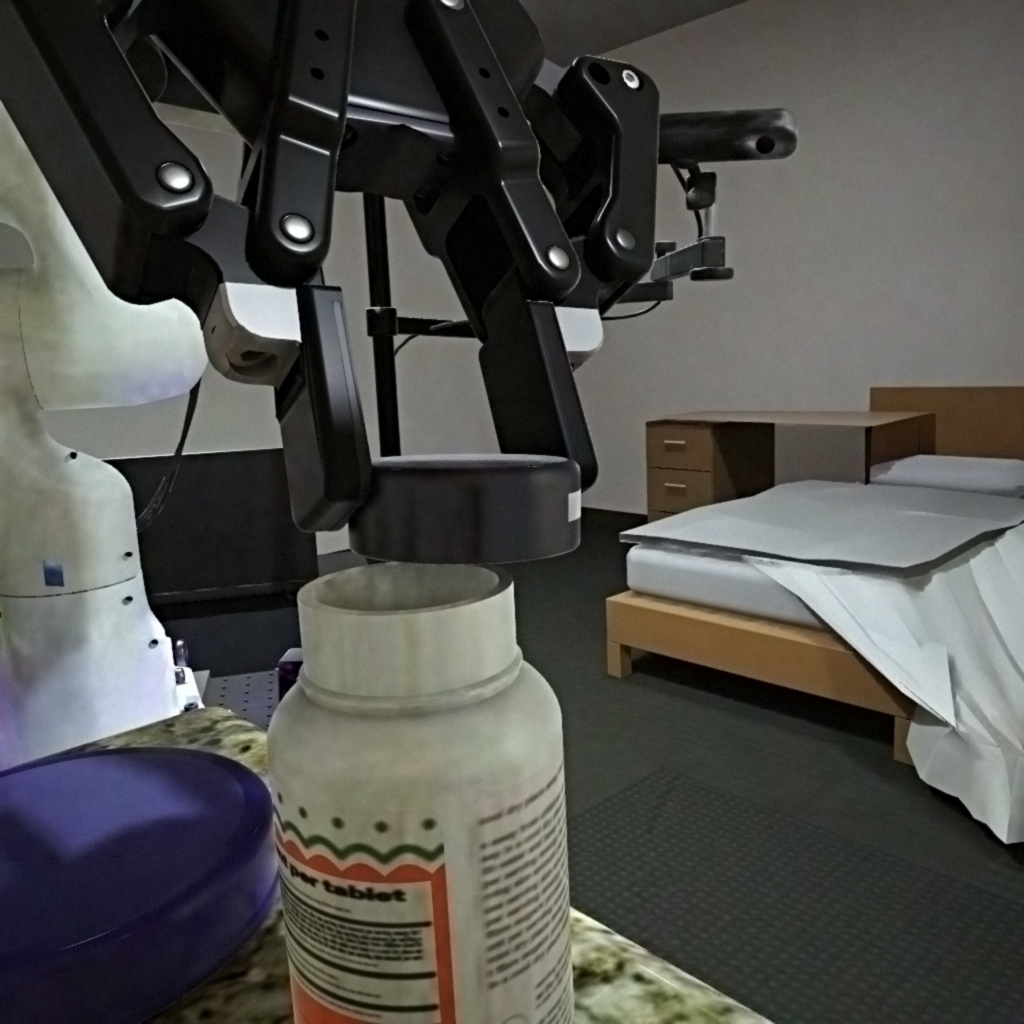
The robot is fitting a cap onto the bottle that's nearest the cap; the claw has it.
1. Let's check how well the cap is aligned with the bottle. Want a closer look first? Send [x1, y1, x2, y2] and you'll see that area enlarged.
[190, 260, 670, 740]
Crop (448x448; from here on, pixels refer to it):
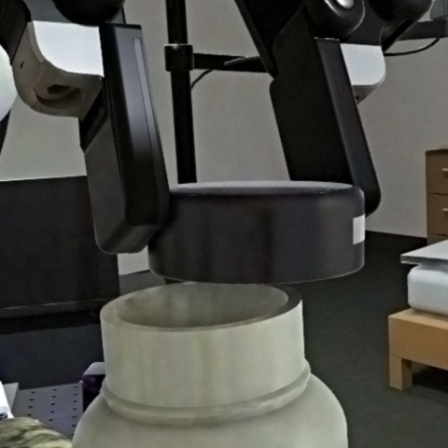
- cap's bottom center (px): [257, 265]
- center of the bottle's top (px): [202, 302]
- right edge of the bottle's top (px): [302, 295]
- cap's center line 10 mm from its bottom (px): [256, 212]
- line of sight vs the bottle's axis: 76 degrees
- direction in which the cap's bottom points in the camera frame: [0.01, 0.99, 0.12]
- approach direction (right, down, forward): [0.05, 0.98, 0.18]
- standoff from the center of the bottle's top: 4.9 mm
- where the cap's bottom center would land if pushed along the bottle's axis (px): [258, 291]
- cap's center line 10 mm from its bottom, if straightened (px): [253, 212]
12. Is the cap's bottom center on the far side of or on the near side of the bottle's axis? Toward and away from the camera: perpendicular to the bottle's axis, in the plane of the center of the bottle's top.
far side
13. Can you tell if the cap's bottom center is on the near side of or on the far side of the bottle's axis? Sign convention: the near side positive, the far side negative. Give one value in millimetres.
-5.5
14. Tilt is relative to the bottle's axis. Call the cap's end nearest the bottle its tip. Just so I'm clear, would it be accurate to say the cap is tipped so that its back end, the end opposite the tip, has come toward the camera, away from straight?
No
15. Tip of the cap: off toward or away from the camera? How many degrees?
Toward, 3°
